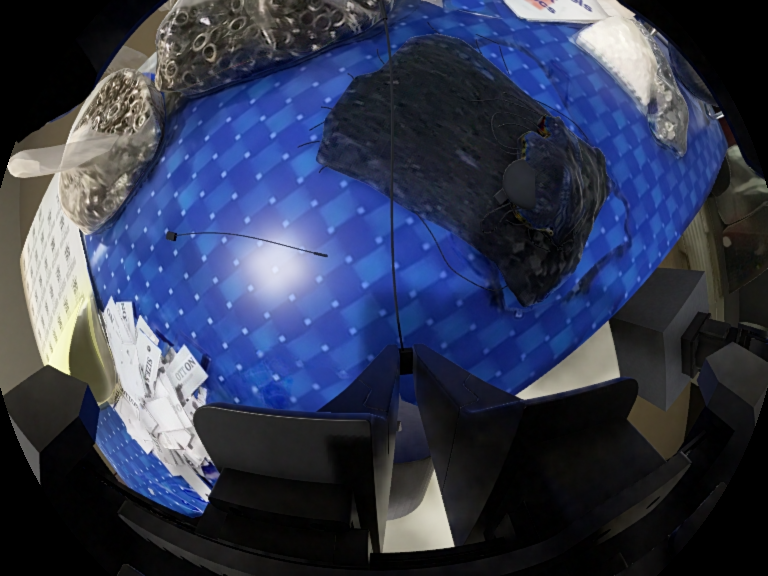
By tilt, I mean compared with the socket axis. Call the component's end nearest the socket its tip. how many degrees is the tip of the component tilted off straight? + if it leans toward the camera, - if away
-14°
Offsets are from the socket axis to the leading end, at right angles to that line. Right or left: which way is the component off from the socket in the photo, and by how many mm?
Right, 3.2 mm
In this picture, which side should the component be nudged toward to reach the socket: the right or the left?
It should be nudged toward the left.
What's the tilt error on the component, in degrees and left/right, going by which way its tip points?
8° right
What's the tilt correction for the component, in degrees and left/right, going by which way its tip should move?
8° left
